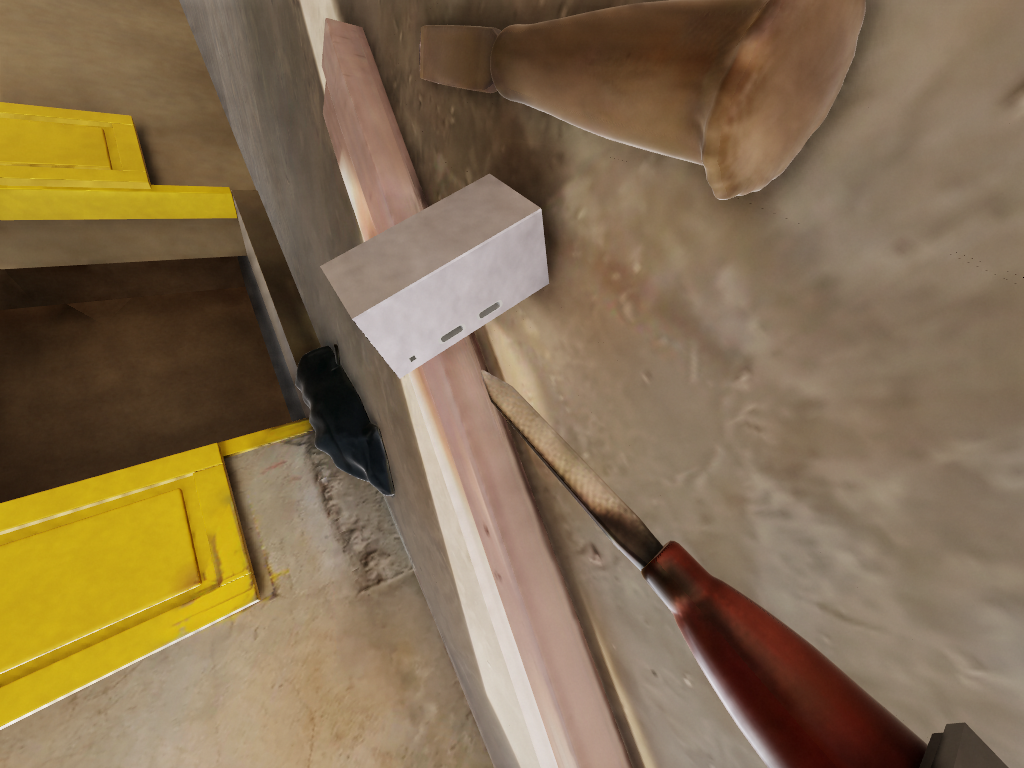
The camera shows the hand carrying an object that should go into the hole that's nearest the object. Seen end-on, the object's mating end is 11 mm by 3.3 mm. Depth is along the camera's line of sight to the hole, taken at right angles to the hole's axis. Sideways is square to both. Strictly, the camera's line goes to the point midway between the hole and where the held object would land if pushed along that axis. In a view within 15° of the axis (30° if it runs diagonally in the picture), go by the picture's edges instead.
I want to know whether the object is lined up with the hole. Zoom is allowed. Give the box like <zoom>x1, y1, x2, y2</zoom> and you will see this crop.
<zoom>370, 290, 570, 490</zoom>
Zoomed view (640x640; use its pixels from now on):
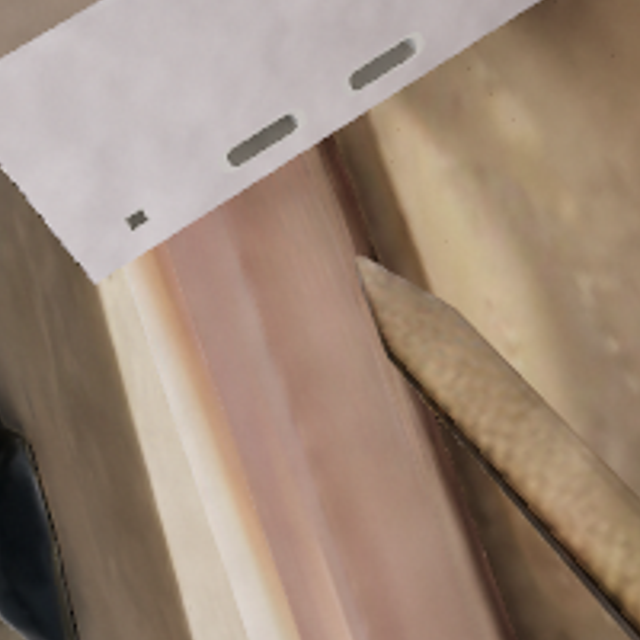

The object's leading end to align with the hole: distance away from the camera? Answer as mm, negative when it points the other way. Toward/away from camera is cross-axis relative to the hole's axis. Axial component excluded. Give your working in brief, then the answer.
Leading end at [357, 261], hole at [262, 140]
Gap along the axis ≈ 29.8 mm
Pushed straight in, it lands at [246, 126]
Its miss has a component of 20.4 px nearer to the camera
Scale that way ≈ 4.92 px/mm
Offset = 20.4 / 4.92 = 4.1 mm
So: +4.1

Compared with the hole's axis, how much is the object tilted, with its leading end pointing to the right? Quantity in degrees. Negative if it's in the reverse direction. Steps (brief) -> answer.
Leading end at [357, 261]
30 mm back along its center line: [506, 424]
If it were straight, that would be at [494, 428]
The difference has a component of 11.6 px to the right
At about 8.72 px/mm, that's 11.6 / 8.72 = 1.3 mm
Its back end leans asin(1.3 / 30) = 2° that way, so its leading end points to the left
So: -2

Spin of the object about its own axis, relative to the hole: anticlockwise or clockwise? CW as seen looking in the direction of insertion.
clockwise

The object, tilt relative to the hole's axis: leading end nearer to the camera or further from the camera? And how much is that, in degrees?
nearer, 3°

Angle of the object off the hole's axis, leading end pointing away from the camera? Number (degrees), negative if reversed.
-3
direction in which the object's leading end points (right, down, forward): [-0.61, -0.64, 0.46]
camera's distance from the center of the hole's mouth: 17.2 cm
